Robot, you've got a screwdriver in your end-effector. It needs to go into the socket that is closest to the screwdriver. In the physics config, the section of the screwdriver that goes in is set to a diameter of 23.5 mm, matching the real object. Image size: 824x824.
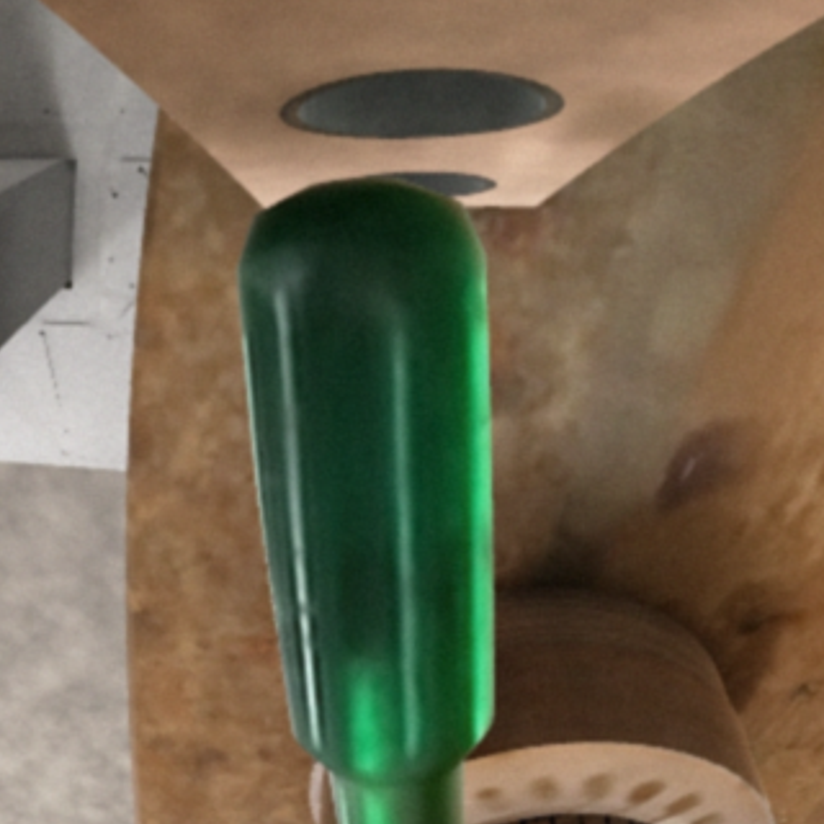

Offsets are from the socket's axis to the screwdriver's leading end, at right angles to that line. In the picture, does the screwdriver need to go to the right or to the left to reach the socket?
It needs to go to the right.
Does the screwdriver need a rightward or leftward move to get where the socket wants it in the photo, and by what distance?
Rightward, 7 mm
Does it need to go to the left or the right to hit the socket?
right
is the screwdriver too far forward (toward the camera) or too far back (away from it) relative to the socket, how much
too far forward, 6 mm
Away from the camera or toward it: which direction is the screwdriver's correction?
Away from the camera.
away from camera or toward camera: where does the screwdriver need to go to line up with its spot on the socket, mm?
away from camera, 6 mm
